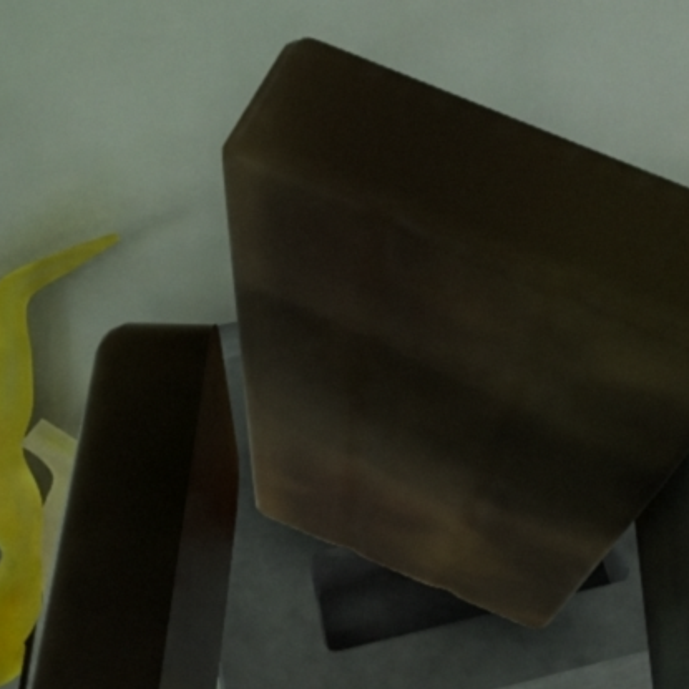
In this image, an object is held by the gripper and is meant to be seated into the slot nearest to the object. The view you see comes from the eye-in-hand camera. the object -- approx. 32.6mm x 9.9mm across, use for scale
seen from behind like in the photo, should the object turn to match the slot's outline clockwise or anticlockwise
anticlockwise

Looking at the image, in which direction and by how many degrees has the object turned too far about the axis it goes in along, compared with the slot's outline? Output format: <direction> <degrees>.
clockwise 35

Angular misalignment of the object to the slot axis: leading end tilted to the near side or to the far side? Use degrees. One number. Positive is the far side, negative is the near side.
5

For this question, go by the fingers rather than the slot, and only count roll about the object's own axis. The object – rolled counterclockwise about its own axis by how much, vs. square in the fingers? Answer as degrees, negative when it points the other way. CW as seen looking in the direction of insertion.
-21

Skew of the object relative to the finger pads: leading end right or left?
left

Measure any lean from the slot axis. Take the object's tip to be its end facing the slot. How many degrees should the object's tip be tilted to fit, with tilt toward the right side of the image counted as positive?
6°

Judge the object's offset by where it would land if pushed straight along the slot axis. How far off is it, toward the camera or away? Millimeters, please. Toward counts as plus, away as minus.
-1.4 mm

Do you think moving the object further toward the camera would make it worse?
No

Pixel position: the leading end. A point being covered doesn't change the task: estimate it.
x=414, y=530

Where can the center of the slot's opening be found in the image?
x=469, y=566

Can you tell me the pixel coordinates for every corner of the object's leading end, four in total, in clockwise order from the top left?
x=293, y=430, x=573, y=548, x=542, y=636, x=252, y=513

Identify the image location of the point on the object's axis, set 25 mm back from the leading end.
x=438, y=448

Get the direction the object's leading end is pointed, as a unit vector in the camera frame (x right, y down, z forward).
[-0.13, 0.46, 0.88]

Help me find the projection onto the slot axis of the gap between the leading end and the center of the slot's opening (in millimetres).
7.1 mm

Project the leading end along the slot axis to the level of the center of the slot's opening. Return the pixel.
x=416, y=555
